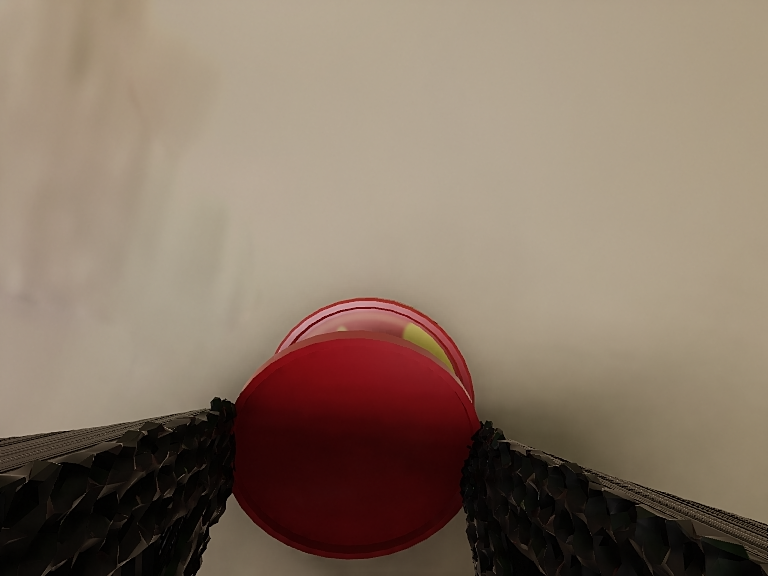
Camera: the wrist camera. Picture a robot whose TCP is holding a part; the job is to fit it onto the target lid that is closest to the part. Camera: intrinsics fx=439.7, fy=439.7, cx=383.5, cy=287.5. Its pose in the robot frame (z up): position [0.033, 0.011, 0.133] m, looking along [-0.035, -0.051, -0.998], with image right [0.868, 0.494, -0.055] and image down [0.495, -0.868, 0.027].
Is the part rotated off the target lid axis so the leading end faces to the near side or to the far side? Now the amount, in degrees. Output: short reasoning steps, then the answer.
Leading end at (354, 443)
10 mm back along its center line: (353, 478)
If it were straight, that would be at (348, 465)
The difference has a component of 11.9 px to the far side
At about 5.45 px/mm, that's 11.9 / 5.45 = 2.2 mm
Its rear end leans asin(2.2 / 10) = 13° that way, so its leading end points to the near side
So: 13° to the near side
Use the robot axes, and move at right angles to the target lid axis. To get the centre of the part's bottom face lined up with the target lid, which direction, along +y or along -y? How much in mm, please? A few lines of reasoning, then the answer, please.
Move right ≈ -0.1 mm, along [0.98, 0.21, 0.00]
Move to the far side ≈ -4.0 mm, along [0.21, -0.98, 0.00]
y: -0.1 × 0.21 + -4.0 × -0.98 = 3.9 mm
So: 3.9 mm +y
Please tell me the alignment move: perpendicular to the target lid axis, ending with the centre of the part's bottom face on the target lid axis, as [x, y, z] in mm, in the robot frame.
[-0.9, 3.9, 0.0]
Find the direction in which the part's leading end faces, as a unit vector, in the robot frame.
[-0.21, 0.18, -0.96]
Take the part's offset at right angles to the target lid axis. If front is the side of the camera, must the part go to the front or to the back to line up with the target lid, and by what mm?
To the front, 4.0 mm.
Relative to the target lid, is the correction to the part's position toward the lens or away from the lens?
Toward the lens
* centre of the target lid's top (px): (367, 405)
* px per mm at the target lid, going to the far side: 4.2
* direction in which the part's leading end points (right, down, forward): [-0.05, -0.29, 0.96]
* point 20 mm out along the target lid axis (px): (357, 436)
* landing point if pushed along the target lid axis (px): (362, 421)
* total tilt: 16°
